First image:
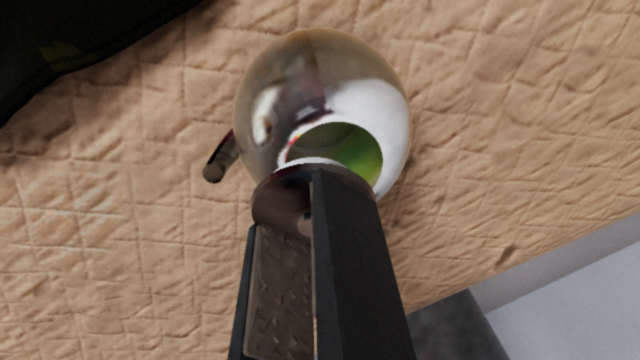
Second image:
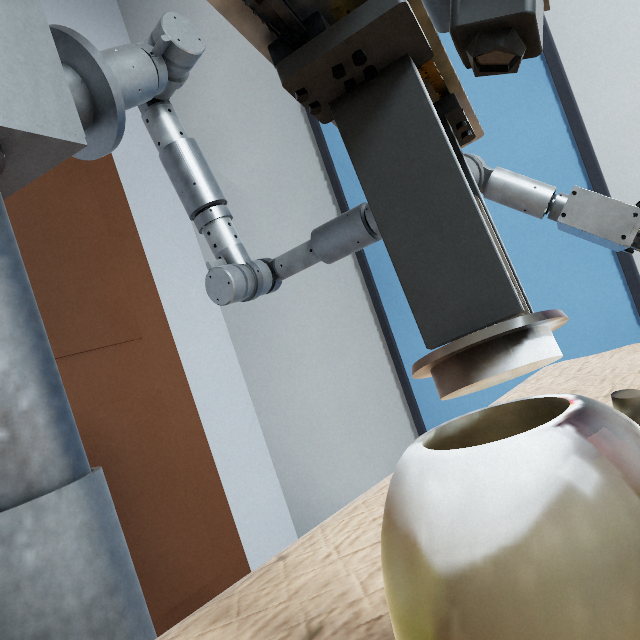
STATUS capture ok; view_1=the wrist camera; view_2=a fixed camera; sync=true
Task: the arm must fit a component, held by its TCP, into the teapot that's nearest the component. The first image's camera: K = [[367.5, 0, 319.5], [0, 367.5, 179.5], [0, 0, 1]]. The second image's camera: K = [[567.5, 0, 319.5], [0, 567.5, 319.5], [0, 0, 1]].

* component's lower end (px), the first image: [312, 191]
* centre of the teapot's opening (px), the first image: [334, 167]
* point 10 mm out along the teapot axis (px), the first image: [338, 181]
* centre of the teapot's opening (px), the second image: [493, 422]
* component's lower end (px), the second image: [500, 378]
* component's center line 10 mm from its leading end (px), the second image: [486, 345]
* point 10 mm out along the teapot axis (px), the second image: [480, 386]
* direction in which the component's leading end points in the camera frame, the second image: [0.31, 0.91, -0.27]
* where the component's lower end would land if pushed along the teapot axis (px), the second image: [511, 409]
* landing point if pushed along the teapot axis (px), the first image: [310, 179]
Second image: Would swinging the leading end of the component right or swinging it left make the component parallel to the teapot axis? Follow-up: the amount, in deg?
3° left
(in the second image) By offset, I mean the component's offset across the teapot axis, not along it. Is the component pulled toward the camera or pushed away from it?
pushed
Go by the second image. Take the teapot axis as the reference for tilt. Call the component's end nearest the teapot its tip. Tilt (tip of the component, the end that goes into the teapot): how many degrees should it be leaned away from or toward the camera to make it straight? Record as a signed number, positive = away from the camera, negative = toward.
13°
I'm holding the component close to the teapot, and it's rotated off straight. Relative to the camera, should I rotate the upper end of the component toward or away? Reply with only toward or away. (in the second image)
toward
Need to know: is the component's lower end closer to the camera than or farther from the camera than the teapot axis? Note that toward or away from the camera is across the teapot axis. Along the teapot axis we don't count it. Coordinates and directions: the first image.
farther
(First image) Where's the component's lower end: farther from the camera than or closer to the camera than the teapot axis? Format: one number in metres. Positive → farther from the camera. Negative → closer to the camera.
0.0028
